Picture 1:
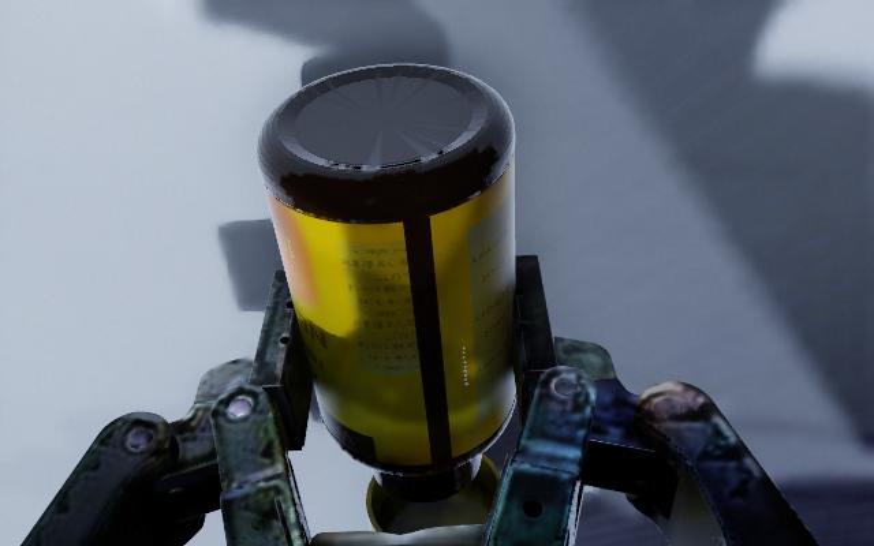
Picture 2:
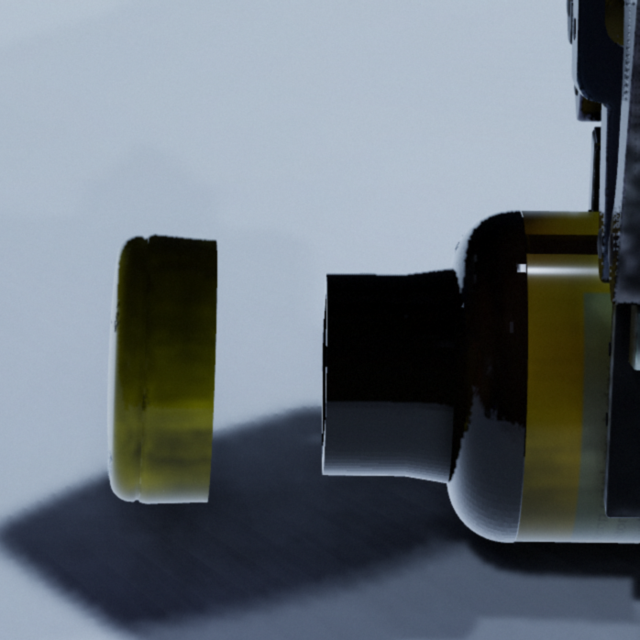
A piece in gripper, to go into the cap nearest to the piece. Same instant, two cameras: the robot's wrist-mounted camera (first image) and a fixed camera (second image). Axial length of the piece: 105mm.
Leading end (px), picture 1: [425, 454]
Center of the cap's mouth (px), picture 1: [434, 493]
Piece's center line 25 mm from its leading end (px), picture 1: [418, 394]
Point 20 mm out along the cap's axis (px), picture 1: [427, 448]
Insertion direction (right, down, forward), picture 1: [0.09, 0.78, 0.61]
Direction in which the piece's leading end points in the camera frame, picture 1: [0.07, 0.77, 0.64]
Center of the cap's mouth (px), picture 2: [211, 370]
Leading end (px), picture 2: [324, 373]
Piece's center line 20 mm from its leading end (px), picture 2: [457, 375]
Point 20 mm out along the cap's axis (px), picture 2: [344, 374]
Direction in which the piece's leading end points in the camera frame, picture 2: [-1.00, -0.02, 0.04]
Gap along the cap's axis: 17.1 mm
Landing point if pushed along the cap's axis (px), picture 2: [211, 370]
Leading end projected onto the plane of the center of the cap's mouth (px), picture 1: [431, 492]
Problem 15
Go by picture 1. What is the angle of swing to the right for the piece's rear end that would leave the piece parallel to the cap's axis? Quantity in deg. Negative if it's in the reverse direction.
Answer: -1
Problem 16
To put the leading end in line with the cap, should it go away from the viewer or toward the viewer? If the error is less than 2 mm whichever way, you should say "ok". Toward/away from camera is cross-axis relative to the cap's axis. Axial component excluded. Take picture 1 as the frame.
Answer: ok
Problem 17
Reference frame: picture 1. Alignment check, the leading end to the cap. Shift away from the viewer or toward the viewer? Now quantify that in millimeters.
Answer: 0.4 mm toward
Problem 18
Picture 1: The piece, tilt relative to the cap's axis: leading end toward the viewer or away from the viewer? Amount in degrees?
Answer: 2° away
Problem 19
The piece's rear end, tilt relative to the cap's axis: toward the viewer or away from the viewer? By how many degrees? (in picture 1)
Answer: 2° toward
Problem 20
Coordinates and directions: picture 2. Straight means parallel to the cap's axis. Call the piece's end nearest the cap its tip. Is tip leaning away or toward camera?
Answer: away
